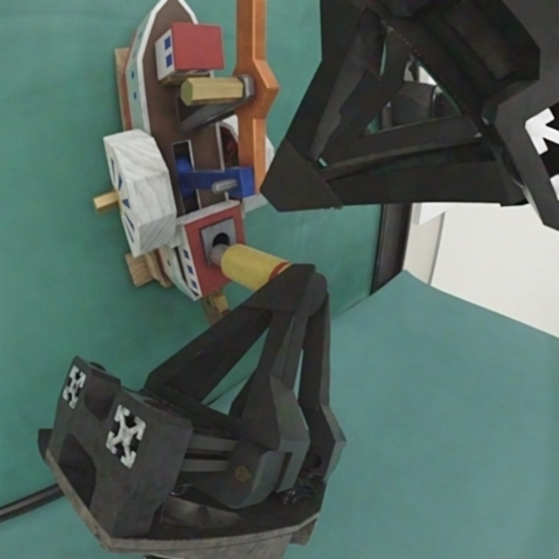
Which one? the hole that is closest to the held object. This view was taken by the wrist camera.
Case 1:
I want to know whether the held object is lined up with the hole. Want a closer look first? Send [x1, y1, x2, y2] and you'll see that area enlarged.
[180, 200, 280, 300]
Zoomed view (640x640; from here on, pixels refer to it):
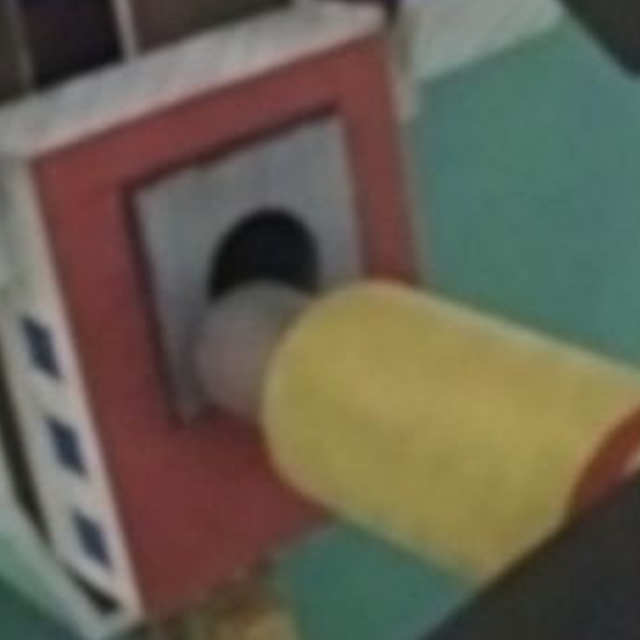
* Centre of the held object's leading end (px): (240, 341)
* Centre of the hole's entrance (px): (264, 275)
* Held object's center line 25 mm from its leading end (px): (381, 403)
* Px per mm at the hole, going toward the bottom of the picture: 9.4
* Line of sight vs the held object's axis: 36°
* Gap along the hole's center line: 0.8 mm
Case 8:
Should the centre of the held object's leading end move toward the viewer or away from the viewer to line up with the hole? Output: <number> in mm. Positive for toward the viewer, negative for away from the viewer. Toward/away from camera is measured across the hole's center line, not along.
-0.2
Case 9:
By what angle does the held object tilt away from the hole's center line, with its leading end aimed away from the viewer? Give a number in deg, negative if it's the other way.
1
